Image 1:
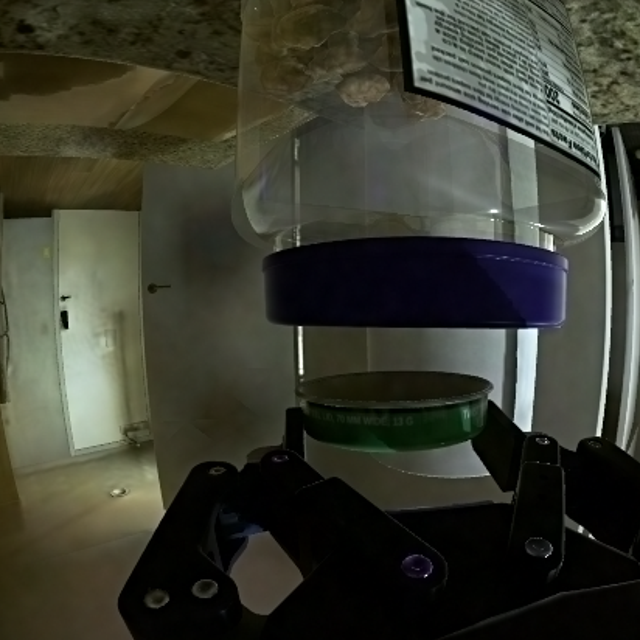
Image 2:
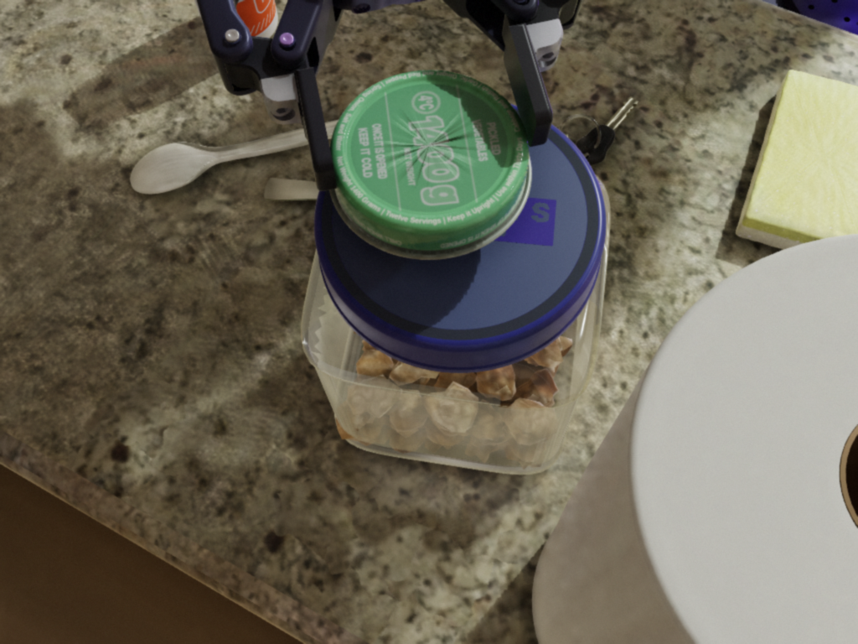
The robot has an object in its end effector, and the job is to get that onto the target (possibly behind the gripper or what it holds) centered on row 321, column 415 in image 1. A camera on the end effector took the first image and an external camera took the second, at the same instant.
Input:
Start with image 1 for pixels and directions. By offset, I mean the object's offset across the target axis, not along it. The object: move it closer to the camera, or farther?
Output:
Farther

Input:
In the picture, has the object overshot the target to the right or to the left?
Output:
It has overshot to the left.

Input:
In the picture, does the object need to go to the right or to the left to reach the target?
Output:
It needs to go to the right.

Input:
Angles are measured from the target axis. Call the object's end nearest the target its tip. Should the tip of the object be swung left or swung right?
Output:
It should be swung right.

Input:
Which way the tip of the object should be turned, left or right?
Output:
It should be turned to the right.

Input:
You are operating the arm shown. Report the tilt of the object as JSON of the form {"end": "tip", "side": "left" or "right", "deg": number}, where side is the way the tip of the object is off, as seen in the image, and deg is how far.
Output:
{"end": "tip", "side": "left", "deg": 2}
